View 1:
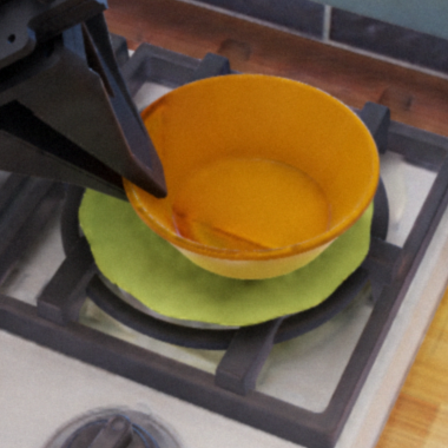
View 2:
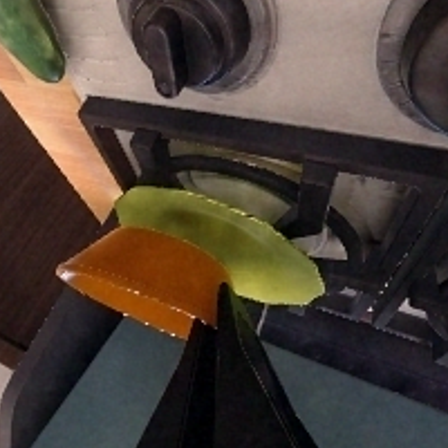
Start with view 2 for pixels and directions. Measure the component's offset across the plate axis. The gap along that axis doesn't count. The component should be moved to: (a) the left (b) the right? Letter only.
b
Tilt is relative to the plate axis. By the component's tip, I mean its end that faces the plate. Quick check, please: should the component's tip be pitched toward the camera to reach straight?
No
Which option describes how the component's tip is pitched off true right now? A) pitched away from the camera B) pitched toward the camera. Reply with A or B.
B
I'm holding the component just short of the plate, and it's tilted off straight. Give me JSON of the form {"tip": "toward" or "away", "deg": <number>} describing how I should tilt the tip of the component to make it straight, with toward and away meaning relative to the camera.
{"tip": "away", "deg": 3}
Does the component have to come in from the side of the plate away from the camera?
No
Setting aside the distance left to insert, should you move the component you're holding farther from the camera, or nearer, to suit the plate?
Farther
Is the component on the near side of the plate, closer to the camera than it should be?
Yes
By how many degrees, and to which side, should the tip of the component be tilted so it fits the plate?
4° to the right
